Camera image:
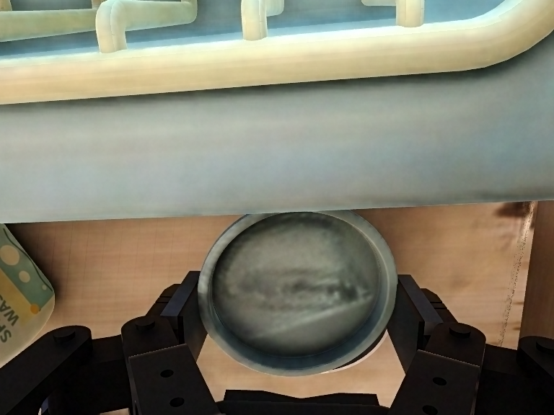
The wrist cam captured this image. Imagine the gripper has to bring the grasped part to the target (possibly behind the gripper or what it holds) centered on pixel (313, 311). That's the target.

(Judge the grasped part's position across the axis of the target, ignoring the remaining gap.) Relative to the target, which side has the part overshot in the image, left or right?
Left
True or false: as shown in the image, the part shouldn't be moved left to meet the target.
True
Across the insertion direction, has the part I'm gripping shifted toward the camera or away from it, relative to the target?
It has shifted toward the camera.
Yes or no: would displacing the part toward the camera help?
No
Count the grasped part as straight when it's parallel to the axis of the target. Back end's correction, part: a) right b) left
b
